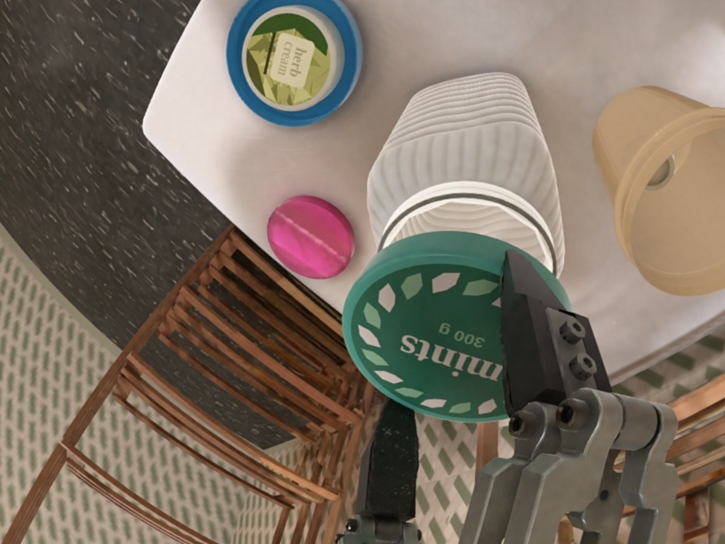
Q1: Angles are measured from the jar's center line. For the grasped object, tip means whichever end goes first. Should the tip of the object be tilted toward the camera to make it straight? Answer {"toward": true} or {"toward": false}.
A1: {"toward": true}
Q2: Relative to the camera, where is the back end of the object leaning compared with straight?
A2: Toward the camera
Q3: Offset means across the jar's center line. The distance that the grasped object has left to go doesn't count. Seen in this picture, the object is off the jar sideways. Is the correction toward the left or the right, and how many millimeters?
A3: Toward the right, 0.7 mm
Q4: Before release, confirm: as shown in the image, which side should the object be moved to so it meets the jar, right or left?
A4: Right
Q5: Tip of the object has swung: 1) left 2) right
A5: 2
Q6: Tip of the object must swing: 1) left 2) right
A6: 1
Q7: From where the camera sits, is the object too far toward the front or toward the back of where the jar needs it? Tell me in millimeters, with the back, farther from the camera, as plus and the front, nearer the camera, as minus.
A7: -4.0 mm
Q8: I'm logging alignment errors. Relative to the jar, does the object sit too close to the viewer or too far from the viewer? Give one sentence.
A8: It sits too close to the viewer.
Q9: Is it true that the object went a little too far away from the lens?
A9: No
